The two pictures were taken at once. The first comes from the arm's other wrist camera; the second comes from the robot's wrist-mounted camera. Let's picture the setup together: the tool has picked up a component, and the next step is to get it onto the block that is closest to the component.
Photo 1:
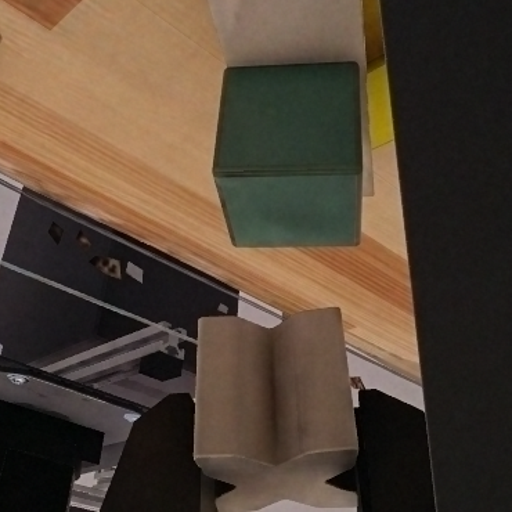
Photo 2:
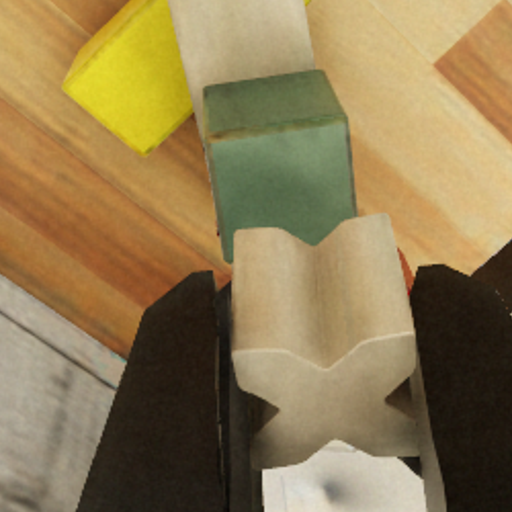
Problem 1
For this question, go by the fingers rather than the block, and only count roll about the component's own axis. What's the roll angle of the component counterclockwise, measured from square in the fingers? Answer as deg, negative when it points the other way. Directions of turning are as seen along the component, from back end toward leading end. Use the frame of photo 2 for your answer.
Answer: 0
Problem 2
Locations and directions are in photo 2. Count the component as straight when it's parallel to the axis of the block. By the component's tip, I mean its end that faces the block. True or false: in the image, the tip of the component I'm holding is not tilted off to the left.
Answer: True
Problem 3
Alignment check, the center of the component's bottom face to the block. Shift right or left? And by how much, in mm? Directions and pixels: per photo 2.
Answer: 2 mm left
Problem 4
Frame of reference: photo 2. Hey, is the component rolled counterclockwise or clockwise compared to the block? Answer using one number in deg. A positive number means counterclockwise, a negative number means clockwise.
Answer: 0
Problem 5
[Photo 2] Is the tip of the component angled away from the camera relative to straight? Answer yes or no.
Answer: no
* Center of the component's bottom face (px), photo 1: (274, 347)
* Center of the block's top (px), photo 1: (290, 213)
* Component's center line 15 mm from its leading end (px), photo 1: (278, 427)
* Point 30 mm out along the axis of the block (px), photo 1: (287, 353)
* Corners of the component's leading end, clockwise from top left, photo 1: (197, 315), (340, 305), (343, 376), (218, 384)
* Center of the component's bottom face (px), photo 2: (317, 278)
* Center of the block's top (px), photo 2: (285, 193)
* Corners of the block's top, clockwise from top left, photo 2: (202, 136), (349, 115), (362, 246), (224, 268)
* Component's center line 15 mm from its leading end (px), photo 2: (324, 351)
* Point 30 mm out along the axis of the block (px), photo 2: (305, 283)
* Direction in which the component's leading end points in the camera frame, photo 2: [-0.01, -0.46, 0.89]
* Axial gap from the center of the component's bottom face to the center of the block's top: 29 mm
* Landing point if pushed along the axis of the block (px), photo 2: (296, 192)
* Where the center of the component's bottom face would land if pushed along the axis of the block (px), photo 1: (279, 213)
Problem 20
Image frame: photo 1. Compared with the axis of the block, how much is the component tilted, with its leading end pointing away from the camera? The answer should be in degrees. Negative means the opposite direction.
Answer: 9
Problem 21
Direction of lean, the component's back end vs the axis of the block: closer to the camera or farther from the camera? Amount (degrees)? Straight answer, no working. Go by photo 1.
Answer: 9° closer
